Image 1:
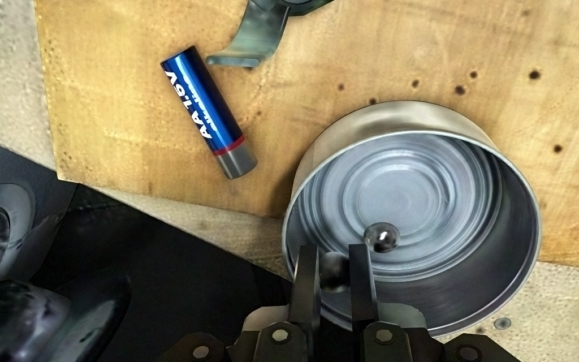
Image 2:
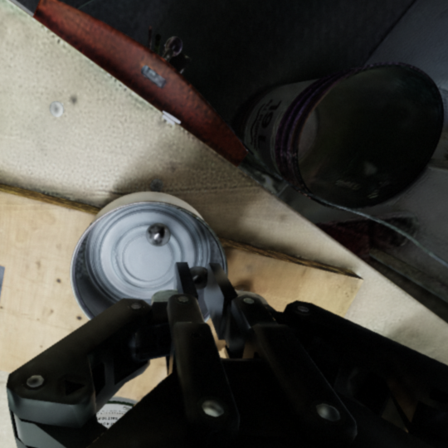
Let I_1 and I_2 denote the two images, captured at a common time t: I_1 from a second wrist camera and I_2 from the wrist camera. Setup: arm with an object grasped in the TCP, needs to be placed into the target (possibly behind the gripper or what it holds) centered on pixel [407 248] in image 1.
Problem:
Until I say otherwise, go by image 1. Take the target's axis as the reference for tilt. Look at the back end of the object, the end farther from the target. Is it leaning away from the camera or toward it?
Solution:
Toward it
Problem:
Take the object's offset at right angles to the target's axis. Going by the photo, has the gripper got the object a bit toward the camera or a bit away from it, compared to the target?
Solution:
A bit away from the camera, 2.7 mm.
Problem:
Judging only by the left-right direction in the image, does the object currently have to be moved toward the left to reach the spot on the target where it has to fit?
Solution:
No
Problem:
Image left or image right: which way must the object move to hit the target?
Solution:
Image right
